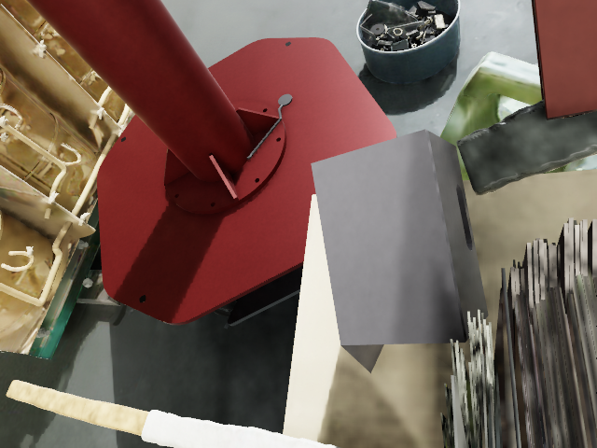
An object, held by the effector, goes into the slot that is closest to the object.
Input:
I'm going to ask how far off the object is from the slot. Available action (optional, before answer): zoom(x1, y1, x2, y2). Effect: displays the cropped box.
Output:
zoom(307, 70, 597, 360)
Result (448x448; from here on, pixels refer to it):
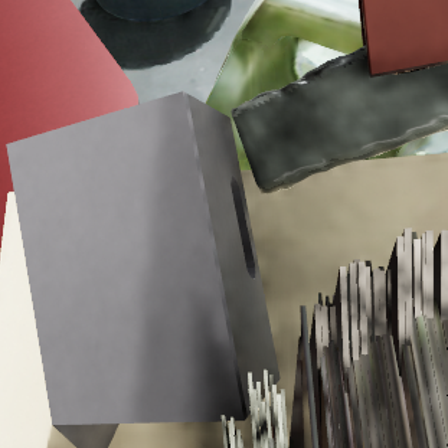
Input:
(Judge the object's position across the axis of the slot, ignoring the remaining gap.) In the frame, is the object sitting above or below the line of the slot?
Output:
Above
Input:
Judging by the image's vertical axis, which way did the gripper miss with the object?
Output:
Up
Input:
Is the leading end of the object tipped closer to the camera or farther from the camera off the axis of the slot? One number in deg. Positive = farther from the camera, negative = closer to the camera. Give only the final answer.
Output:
-5
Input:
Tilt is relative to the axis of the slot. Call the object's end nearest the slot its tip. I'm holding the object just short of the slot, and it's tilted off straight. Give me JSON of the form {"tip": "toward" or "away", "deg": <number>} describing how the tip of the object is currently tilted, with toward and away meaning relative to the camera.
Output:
{"tip": "toward", "deg": 5}
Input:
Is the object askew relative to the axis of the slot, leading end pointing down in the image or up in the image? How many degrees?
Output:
9° down
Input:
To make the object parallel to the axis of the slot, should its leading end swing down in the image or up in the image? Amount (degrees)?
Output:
9° up
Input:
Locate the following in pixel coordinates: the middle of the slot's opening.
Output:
(243, 227)
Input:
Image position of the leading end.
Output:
(244, 153)
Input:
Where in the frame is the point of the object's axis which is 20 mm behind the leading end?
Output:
(337, 116)
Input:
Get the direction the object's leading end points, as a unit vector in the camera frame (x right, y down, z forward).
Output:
[-0.82, 0.34, 0.47]
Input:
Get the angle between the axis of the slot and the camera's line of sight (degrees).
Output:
78
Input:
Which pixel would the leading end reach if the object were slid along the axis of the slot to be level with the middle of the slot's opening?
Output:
(230, 156)
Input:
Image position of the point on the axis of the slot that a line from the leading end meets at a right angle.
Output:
(258, 224)
